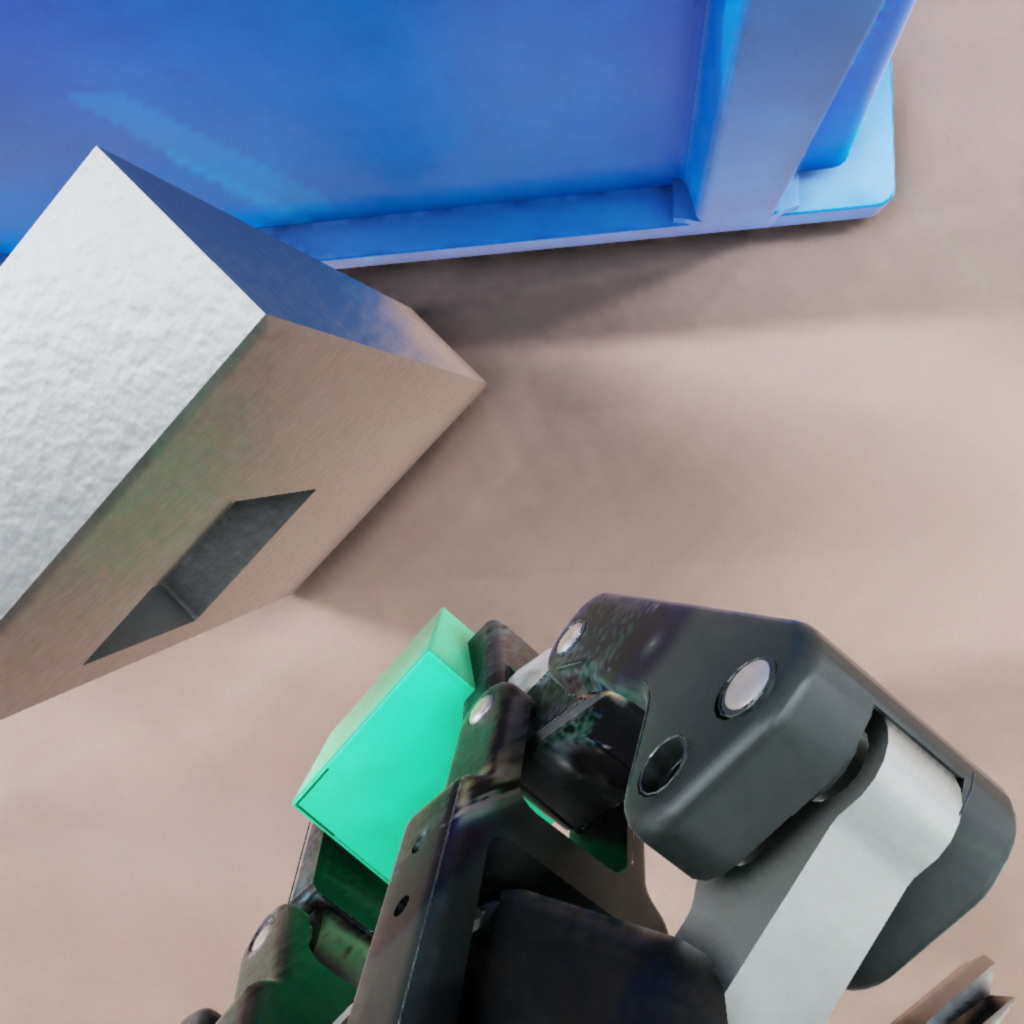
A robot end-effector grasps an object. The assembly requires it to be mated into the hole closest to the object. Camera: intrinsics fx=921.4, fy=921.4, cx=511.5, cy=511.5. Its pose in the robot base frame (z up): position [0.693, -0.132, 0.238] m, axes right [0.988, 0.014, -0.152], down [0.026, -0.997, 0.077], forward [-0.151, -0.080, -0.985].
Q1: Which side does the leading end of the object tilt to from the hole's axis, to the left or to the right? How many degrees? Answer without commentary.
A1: left, 5°
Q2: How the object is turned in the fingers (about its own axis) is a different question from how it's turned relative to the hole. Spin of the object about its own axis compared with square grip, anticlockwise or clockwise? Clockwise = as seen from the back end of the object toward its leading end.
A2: clockwise
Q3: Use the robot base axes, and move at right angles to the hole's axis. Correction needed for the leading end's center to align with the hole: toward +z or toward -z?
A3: +z
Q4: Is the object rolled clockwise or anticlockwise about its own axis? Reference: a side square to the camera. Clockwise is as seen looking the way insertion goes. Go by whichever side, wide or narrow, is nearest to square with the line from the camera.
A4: anticlockwise
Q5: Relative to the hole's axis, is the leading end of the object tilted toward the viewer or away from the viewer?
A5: toward
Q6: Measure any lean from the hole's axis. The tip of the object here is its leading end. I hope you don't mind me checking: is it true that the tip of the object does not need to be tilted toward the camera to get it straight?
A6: Yes
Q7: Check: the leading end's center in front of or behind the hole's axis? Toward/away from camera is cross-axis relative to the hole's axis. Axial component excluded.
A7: behind
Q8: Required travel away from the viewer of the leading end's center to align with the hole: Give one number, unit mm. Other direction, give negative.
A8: -3.1
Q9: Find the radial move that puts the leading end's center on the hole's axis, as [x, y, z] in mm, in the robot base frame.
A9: [-2.3, -2.4, 4.8]
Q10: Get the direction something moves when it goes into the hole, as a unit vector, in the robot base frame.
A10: [-0.73, 0.69, 0.00]
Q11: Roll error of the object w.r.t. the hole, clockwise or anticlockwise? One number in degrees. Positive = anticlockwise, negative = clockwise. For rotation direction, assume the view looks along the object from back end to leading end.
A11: -6
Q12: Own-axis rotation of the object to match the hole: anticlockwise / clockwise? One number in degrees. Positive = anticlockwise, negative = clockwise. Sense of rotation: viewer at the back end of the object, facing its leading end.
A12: 6
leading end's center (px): (373, 695)
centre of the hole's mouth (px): (210, 569)
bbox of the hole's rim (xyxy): [81, 488, 316, 666]
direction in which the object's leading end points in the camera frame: [-0.75, -0.66, -0.07]
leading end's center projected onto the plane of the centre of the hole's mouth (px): (233, 553)
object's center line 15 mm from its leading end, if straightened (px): (431, 754)
